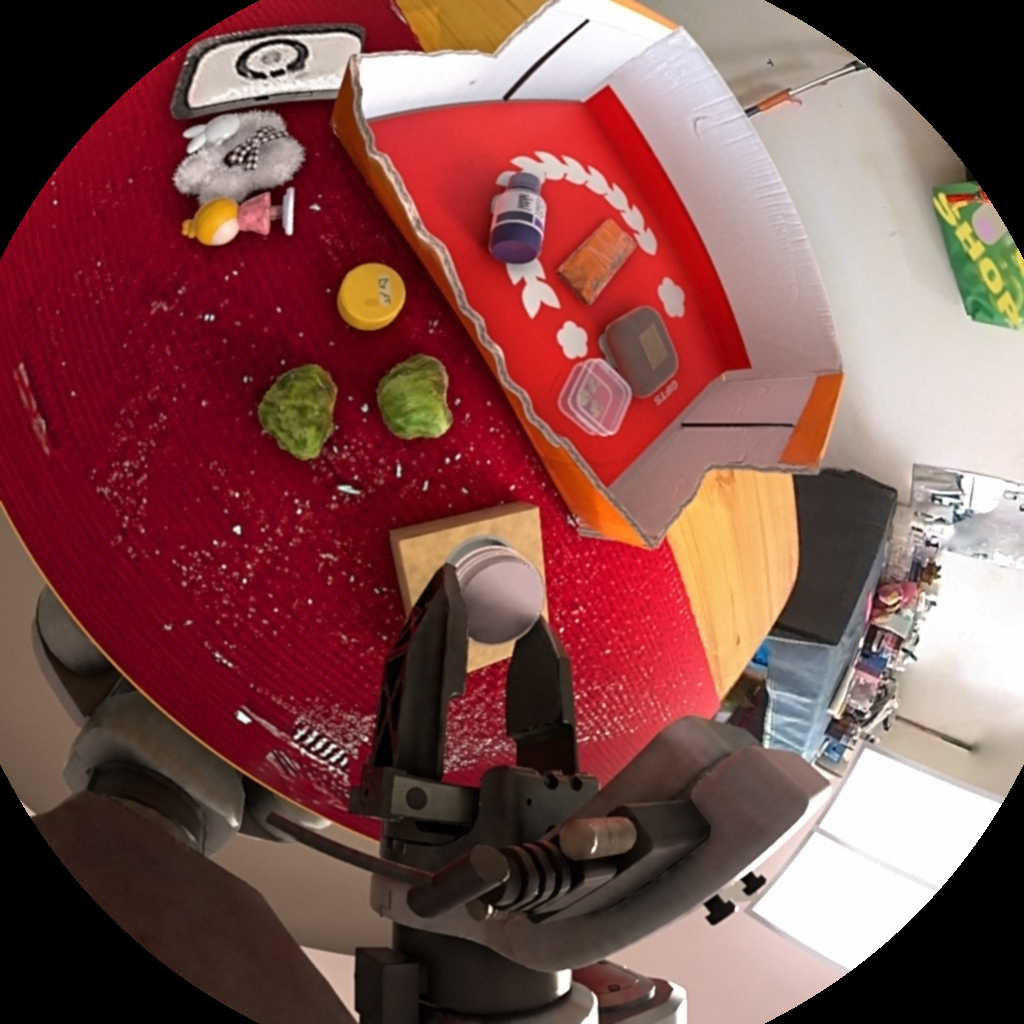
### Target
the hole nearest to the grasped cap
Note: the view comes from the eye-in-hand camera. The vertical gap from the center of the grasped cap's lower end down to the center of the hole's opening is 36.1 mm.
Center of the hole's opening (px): (482, 578)
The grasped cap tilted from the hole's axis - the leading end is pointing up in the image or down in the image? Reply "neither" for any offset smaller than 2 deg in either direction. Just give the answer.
Up
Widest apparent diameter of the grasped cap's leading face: 94 px
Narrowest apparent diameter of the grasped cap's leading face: 79 px
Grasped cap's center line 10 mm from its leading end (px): (498, 600)
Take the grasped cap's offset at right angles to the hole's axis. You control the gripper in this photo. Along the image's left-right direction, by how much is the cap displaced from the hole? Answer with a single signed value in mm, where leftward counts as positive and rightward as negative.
+14 mm
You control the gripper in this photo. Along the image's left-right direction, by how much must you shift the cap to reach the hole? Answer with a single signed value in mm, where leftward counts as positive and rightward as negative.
-14 mm
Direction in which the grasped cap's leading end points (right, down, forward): [-0.42, -0.24, 0.88]
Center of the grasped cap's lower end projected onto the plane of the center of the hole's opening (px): (456, 565)
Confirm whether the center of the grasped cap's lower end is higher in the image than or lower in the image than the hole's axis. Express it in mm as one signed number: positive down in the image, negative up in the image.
-9
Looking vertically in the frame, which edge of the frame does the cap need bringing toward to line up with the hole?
The bottom edge
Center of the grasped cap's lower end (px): (488, 590)
